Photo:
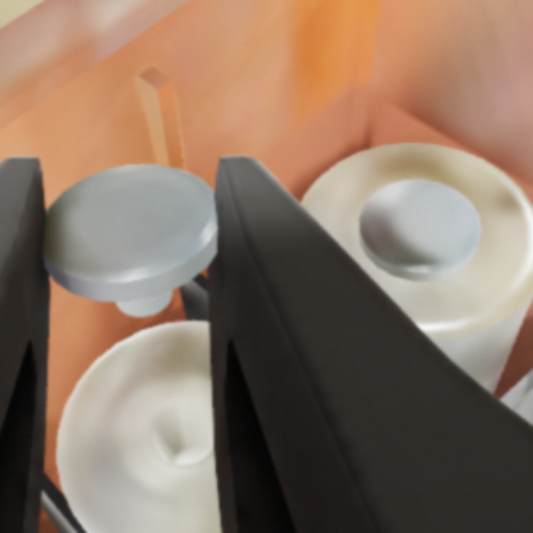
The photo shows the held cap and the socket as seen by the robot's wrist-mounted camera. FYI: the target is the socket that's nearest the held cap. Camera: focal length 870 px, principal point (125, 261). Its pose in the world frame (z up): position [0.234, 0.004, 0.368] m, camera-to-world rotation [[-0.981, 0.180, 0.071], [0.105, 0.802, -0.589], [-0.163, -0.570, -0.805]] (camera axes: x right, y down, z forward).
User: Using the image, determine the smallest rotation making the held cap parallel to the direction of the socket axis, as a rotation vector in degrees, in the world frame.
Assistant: [-14, 1, 0]
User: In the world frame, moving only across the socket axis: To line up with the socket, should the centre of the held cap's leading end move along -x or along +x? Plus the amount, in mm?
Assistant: 0 mm
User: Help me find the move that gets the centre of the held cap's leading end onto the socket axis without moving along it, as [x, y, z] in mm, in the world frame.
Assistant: [-0.2, -1.8, 0.0]
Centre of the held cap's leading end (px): (144, 296)
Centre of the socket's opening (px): (183, 431)
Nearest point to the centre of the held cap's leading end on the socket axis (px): (143, 280)
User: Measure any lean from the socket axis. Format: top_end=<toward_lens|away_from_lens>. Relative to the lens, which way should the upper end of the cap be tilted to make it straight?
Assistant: top_end=toward_lens
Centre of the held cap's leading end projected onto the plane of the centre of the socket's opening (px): (184, 445)
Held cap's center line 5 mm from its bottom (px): (135, 255)
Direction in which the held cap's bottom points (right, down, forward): [0.16, 0.75, 0.65]
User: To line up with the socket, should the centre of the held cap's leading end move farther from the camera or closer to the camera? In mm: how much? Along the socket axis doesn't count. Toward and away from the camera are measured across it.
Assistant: Farther, 2 mm
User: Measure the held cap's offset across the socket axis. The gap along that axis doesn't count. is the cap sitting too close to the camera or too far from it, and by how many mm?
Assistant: too close to the camera, 2 mm
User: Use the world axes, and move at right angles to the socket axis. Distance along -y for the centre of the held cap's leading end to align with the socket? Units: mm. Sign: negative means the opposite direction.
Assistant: 2
